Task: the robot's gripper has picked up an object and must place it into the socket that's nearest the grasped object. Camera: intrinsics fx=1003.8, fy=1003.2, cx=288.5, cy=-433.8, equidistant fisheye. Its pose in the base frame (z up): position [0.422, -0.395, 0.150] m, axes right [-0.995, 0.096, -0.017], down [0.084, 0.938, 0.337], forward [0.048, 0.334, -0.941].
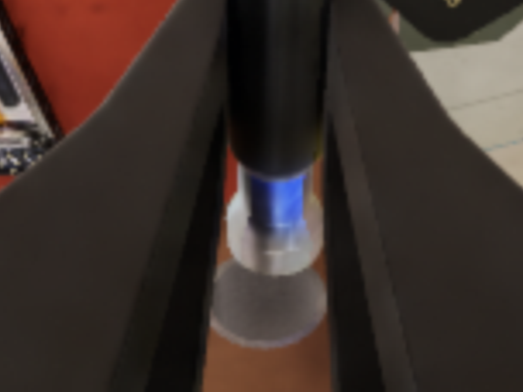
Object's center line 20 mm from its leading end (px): (275, 154)
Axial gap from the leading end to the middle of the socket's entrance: 27.3 mm
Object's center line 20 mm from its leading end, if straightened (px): (266, 156)
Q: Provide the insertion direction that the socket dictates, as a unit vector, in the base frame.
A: [0.06, 1.00, 0.00]
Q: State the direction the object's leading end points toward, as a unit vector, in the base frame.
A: [0.11, 0.99, 0.01]
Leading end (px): (275, 240)
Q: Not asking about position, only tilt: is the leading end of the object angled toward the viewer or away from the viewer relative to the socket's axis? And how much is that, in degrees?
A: Toward, 0.5°
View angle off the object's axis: 32.6°
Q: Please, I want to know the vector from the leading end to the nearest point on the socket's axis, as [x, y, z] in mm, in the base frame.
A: [3.1, -0.2, -5.6]
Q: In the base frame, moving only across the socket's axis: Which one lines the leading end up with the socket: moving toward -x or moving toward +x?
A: +x
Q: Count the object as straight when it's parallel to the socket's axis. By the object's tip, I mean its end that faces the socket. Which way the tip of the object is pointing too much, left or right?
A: It points too much to the left.
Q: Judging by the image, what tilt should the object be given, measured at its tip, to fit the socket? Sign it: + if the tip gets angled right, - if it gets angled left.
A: 3.1°
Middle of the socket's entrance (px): (264, 298)
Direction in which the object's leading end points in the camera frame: [-0.01, 0.95, 0.32]
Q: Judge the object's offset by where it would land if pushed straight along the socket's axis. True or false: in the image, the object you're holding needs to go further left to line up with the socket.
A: True
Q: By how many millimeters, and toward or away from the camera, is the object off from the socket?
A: 6.0 mm toward the camera.
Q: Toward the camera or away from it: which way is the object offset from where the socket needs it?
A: Toward
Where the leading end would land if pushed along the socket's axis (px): (283, 328)
